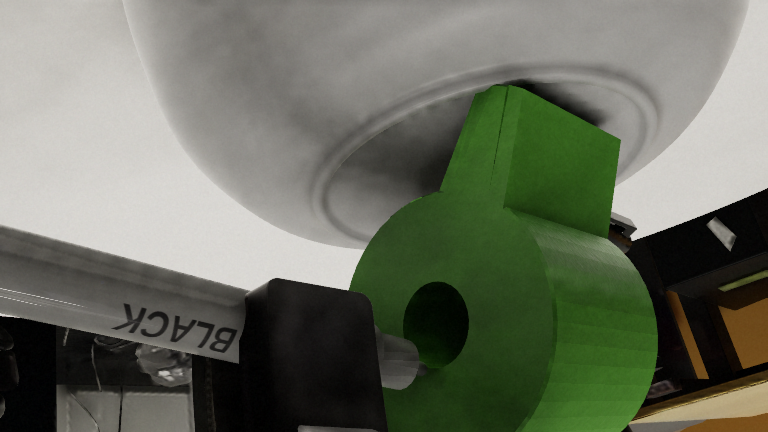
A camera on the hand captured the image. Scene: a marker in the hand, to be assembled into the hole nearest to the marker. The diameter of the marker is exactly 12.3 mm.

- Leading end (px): [425, 370]
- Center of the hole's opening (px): [434, 324]
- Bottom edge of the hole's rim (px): [431, 368]
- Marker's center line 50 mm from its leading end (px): [200, 316]
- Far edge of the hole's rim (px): [403, 322]
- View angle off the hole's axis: 40.5°
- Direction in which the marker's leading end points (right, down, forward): [0.73, 0.30, 0.61]

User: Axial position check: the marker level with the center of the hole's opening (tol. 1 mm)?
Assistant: Yes
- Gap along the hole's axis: 0.8 mm
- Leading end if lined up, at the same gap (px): [431, 324]
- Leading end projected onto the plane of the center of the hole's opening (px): [428, 370]

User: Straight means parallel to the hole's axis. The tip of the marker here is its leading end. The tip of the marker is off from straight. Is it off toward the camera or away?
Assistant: toward

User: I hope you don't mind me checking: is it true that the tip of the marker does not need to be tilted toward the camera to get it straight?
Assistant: Yes

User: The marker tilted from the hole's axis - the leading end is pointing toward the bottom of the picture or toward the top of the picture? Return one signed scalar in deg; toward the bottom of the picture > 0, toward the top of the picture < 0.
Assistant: 7.5

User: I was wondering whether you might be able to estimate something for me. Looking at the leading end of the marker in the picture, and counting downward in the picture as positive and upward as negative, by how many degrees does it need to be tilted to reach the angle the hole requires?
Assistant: -7.5°

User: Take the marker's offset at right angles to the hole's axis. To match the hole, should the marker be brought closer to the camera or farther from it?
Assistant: Closer

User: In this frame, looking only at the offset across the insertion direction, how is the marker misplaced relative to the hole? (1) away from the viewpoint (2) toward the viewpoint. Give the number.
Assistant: 1
